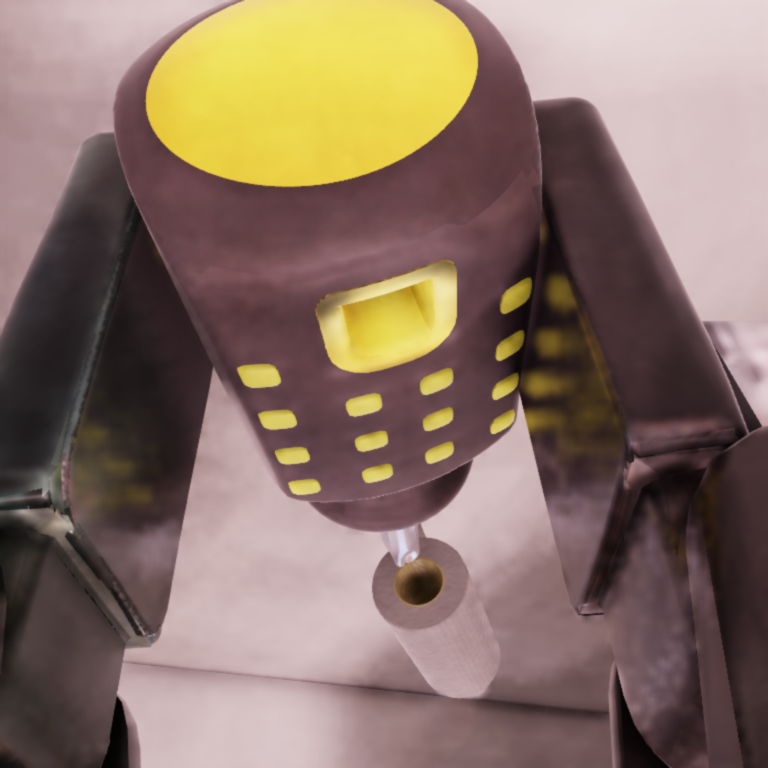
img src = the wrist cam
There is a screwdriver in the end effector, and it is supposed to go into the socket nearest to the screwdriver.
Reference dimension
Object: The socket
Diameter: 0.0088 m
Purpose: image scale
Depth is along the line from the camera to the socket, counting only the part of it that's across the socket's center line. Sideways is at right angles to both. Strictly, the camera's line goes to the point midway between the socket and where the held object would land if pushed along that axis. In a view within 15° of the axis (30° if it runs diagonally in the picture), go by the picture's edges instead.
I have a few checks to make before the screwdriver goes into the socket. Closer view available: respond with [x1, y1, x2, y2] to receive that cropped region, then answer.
[310, 460, 490, 640]
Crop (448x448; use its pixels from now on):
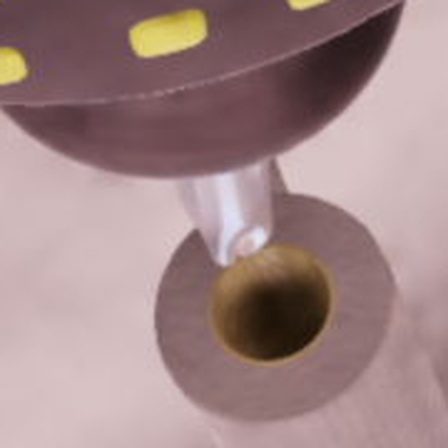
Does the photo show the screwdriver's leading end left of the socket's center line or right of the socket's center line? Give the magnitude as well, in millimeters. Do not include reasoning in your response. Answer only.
Left, 0.4 mm
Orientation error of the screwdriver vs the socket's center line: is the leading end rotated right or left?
Left
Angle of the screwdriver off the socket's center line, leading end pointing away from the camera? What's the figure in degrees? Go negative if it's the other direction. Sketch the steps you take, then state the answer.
Leading end at [235, 251]
30 mm back along its center line: [203, 77]
If it were straight, that would be at [115, 34]
The difference has a component of 73.8 px towards the camera
At about 14.0 px/mm, that's 73.8 / 14.0 = 5.3 mm
Its rear end leans asin(5.3 / 30) = 10° that way, so its leading end points away from the camera
Answer: +10
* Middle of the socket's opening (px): [270, 302]
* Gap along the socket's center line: 6.1 mm
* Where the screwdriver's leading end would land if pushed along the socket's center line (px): [255, 287]
